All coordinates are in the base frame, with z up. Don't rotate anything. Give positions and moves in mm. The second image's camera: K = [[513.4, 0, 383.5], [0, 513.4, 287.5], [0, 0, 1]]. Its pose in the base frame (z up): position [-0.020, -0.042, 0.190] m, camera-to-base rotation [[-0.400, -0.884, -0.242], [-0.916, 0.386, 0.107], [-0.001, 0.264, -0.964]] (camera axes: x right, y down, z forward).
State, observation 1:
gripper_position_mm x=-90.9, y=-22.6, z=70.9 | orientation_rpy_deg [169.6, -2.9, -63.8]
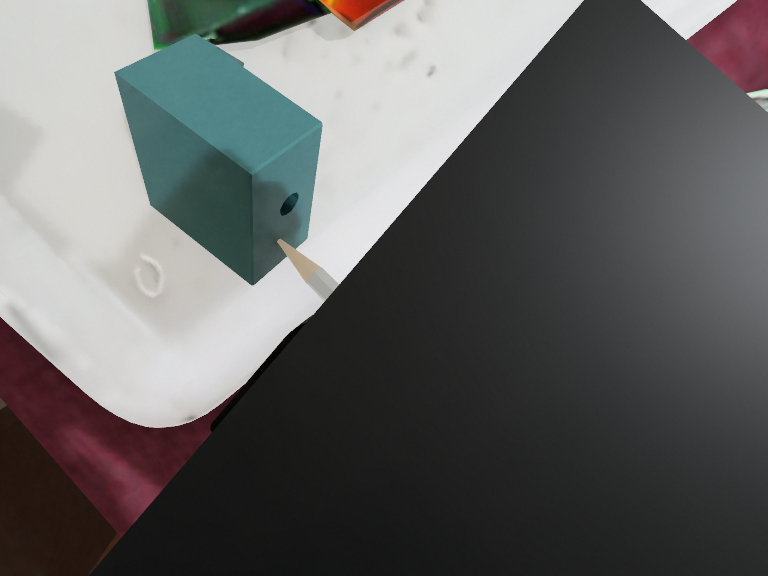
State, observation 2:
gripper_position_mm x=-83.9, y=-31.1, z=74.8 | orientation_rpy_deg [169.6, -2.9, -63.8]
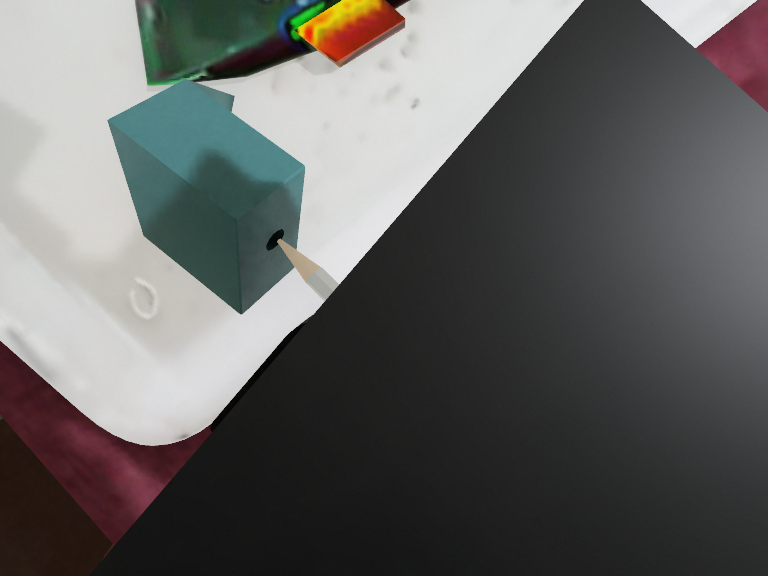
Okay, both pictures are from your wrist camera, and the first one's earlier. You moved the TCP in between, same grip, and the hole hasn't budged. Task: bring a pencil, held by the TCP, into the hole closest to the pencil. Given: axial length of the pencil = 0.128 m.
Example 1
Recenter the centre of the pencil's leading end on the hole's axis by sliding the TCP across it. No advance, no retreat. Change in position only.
x=0.5, y=0.3, z=1.8
